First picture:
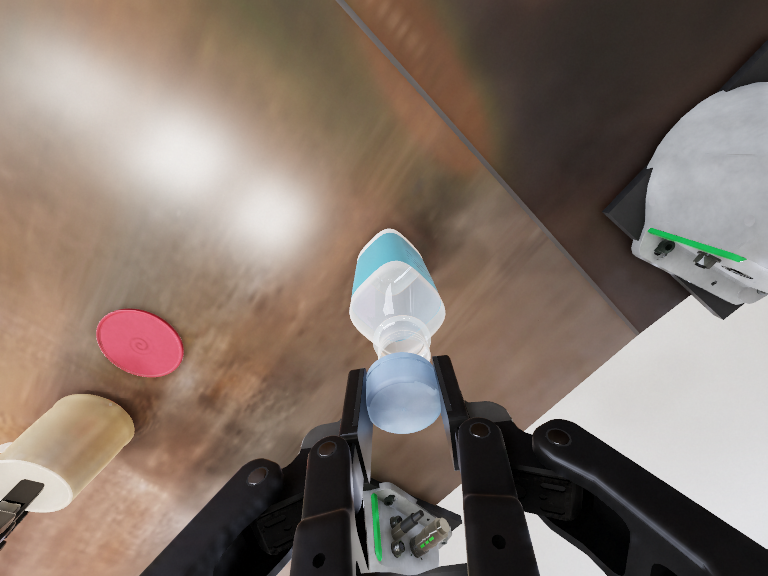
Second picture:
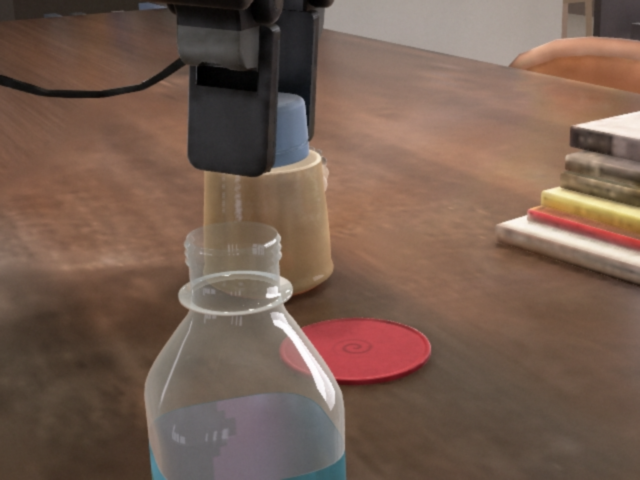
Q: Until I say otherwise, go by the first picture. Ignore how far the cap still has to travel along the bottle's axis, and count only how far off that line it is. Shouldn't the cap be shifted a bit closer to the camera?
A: No
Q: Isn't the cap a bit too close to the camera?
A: Yes
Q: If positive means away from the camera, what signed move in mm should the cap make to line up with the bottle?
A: +6.2 mm
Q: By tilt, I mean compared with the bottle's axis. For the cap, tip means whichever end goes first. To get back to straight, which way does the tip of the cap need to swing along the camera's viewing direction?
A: Away from the camera
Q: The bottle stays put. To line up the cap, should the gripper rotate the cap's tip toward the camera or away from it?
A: Rotate the tip 2° away from the camera.
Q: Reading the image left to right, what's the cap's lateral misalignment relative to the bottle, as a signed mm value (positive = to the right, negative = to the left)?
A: -2.9 mm
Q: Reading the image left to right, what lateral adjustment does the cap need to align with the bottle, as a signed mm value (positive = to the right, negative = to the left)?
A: +2.9 mm
